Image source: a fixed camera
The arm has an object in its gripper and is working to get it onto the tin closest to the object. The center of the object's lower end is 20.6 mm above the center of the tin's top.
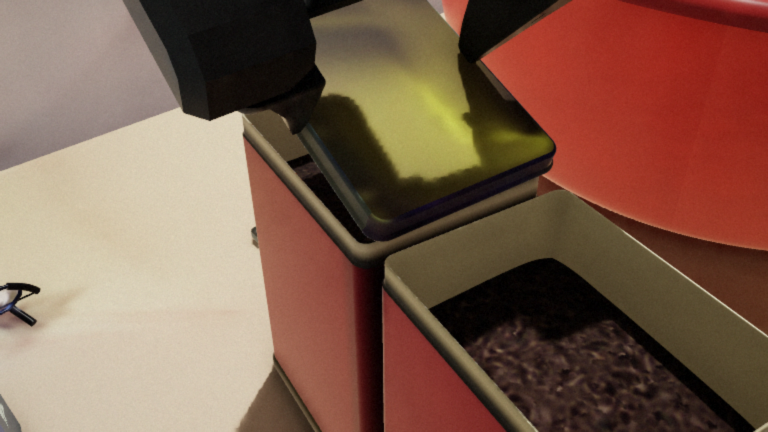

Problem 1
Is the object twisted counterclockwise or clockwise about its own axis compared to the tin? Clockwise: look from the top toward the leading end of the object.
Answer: Counterclockwise

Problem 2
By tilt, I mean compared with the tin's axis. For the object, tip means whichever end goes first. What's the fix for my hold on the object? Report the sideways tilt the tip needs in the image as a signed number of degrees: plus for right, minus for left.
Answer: 9.0°

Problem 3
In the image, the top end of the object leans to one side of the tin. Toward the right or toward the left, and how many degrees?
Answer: Toward the right, 9.0°

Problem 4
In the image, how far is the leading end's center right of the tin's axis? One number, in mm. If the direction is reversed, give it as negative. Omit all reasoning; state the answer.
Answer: 4.4

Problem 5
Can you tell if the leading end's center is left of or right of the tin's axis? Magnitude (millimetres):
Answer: Right, 4.4 mm

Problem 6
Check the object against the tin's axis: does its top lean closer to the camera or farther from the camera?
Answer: Closer

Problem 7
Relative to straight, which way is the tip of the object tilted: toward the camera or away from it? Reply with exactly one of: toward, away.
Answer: away
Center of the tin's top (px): (380, 142)
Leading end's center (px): (390, 101)
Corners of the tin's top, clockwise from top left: (236, 111), (394, 67), (546, 178), (359, 250)
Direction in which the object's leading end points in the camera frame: [-0.15, 0.58, 0.80]
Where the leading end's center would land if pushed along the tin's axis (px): (390, 141)
